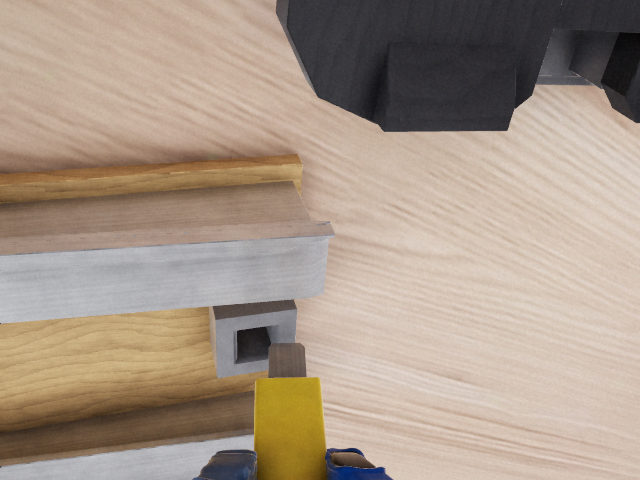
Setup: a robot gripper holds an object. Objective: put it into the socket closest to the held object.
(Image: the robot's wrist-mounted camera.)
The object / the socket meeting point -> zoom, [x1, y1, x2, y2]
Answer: [190, 250, 420, 480]
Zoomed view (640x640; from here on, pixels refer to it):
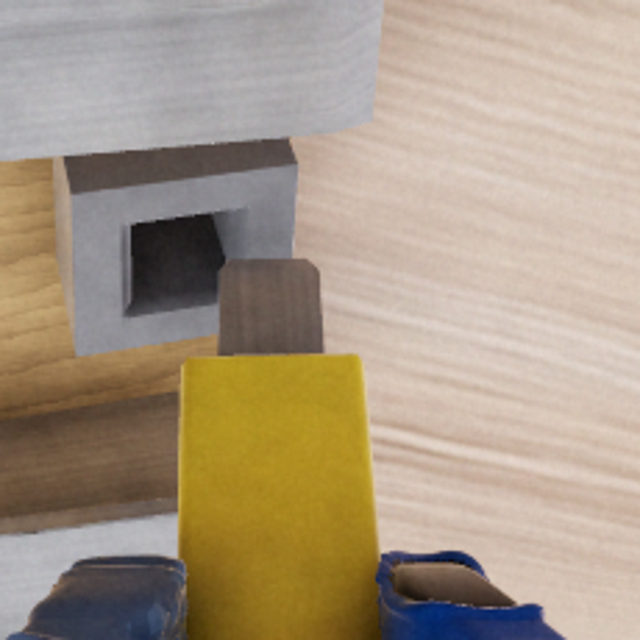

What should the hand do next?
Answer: Swing the object's rear end 12 degrees right, pivoting on its leading end. Move the object 8.7 mm left and 1.3 mm farther from the camera. Then slide it straight in.
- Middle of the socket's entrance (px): (185, 263)
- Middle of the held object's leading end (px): (267, 285)
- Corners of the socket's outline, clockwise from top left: (125, 227), (246, 210), (242, 297), (126, 315)
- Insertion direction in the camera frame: [-0.27, -0.57, 0.78]
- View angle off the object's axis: 46 degrees
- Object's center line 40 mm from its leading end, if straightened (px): (356, 559)
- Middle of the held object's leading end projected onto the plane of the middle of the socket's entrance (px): (250, 234)
